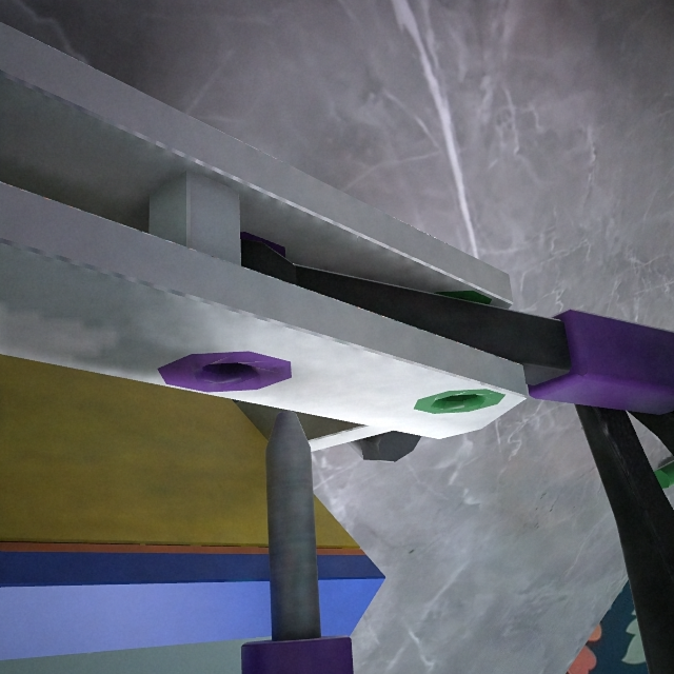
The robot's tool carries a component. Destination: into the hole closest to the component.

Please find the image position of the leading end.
(286, 412)
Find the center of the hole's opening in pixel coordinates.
(226, 373)
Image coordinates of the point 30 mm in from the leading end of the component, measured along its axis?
(297, 655)
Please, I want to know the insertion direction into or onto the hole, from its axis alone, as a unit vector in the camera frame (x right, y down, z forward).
[-0.07, -0.94, 0.34]
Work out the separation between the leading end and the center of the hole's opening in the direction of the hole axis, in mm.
5 mm
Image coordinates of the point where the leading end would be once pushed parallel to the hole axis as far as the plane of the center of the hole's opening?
(284, 375)
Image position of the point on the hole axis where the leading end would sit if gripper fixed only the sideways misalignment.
(227, 411)
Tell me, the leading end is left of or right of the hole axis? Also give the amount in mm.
right, 8 mm
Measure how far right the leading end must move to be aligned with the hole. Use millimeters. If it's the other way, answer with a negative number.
-8
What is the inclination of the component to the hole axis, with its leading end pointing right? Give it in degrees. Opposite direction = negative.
0
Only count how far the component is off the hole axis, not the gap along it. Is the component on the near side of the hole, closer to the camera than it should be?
No
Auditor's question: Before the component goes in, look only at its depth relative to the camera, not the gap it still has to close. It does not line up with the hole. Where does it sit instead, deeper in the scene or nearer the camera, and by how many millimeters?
Deeper in the scene, 2 mm
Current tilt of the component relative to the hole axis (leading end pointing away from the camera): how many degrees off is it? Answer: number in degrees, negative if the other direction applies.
-1
